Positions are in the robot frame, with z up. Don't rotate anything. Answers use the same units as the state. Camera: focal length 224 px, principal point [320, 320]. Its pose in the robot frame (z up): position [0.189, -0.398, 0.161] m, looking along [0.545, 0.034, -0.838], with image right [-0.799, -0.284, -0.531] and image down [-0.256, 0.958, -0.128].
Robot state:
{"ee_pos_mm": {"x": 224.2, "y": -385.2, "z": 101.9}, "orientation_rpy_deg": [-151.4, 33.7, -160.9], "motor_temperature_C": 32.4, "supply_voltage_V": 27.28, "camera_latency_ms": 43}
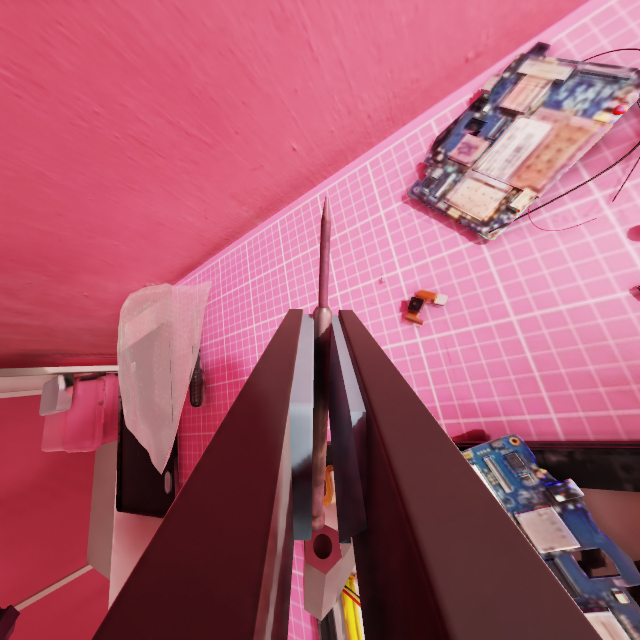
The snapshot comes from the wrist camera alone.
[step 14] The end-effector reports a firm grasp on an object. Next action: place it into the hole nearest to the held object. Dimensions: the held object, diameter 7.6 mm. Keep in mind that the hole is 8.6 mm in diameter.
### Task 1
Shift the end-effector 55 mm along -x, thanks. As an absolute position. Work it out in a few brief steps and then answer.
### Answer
Now at {"x": 224.2, "y": -385.2, "z": 101.9}
Move by {"x": -55.0, "y": 0.0, "z": 0.0}
x: 224.2 - 55.0 = 169.2
y: -385.2 + 0.0 = -385.2
z: 101.9 + 0.0 = 101.9
Answer: {"x": 169.2, "y": -385.2, "z": 101.9}

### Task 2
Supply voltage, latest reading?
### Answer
27.28 V
